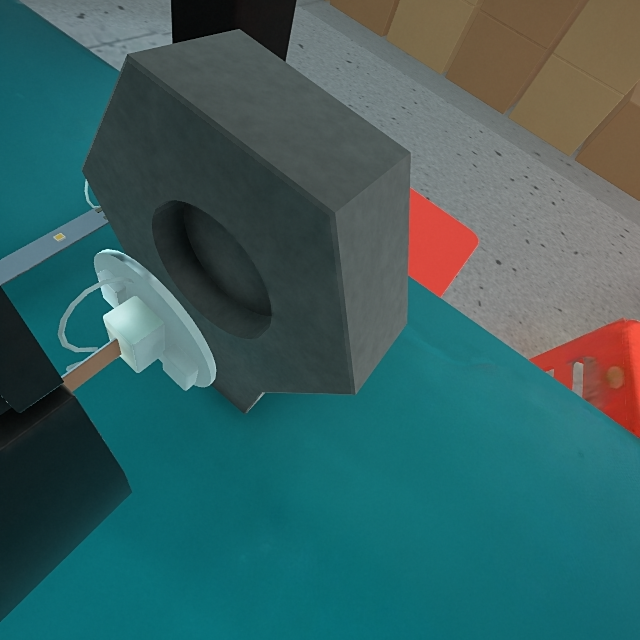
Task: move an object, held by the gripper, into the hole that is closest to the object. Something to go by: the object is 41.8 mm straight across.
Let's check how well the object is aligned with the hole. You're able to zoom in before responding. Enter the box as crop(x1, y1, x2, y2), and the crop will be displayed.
crop(70, 130, 360, 420)
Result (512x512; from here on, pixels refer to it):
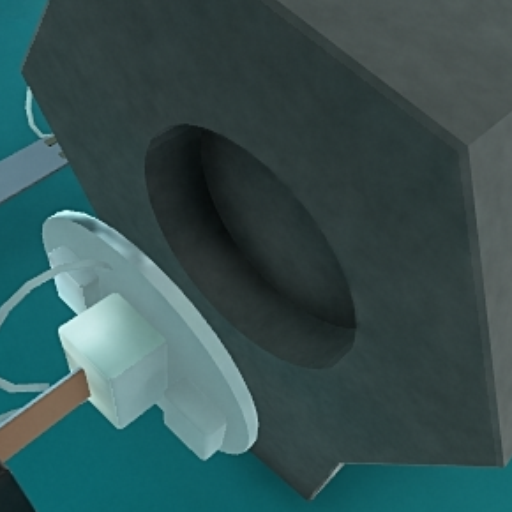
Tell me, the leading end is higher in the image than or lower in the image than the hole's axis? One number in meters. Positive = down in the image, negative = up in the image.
0.0015
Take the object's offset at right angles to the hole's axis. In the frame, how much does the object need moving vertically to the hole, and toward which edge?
1.5 mm, toward the top edge
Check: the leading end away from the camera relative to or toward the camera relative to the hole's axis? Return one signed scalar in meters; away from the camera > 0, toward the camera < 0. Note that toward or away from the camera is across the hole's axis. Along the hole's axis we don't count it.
0.0042
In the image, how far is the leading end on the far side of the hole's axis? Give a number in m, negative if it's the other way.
0.0042
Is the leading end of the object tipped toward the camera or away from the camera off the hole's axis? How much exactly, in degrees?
toward, 2.8 deg
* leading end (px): (157, 336)
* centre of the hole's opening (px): (246, 259)
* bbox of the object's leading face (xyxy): [57, 209, 260, 444]
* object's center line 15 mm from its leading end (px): (65, 402)
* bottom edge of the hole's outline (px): (332, 367)
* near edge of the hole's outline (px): (308, 212)
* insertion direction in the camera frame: [0.56, -0.59, 0.58]
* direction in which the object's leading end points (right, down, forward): [0.60, -0.59, 0.54]
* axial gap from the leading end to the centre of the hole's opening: 0.0170 m
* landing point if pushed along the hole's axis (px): (242, 274)
